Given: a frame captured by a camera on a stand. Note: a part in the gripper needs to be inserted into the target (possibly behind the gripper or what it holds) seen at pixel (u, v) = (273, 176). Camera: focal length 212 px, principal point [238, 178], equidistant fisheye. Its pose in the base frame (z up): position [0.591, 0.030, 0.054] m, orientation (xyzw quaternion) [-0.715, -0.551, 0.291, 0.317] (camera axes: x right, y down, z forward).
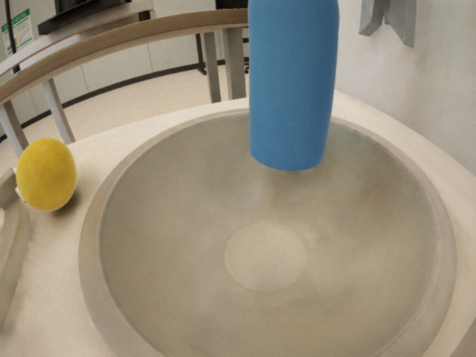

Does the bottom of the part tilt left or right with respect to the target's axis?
Left
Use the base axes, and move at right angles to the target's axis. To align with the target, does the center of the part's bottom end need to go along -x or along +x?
+x
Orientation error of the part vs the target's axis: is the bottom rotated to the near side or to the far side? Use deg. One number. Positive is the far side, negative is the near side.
-4
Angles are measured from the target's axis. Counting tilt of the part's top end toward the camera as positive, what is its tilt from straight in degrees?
-4°
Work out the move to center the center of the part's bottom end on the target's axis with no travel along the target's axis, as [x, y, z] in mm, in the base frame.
[9.9, -9.6, 0.0]
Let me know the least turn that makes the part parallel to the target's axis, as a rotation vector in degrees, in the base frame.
[3, 3, 0]
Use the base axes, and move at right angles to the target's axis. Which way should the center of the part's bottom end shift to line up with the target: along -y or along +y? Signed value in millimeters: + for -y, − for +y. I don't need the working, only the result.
9.6
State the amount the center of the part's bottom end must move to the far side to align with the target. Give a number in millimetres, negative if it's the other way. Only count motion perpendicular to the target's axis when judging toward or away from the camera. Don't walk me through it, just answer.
-13.0
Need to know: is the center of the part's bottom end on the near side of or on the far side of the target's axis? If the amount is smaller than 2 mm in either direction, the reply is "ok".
Far side
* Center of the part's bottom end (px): [286, 151]
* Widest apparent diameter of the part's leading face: 75 px
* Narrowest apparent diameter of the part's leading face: 36 px
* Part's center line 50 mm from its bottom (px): [293, 28]
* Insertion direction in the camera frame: [0.07, 0.77, 0.63]
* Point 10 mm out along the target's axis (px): [274, 154]
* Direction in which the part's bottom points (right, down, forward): [0.03, 0.81, 0.59]
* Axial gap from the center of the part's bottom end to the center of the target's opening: 3.8 mm
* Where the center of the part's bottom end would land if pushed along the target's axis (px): [286, 158]
